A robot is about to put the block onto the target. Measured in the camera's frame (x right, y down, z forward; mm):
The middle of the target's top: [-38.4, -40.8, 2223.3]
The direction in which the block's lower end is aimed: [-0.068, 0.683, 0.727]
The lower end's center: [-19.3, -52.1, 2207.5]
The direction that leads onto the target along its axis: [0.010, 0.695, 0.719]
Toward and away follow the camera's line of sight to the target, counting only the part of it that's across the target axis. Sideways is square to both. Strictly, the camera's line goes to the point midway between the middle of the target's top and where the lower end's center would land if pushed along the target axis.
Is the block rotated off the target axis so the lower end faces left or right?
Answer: Left
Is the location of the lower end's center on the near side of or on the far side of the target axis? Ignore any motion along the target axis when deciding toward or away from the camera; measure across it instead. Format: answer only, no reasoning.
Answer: Near side
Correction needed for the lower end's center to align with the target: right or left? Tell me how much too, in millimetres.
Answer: 19.2 mm left
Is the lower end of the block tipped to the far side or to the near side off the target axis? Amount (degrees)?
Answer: 1° to the far side
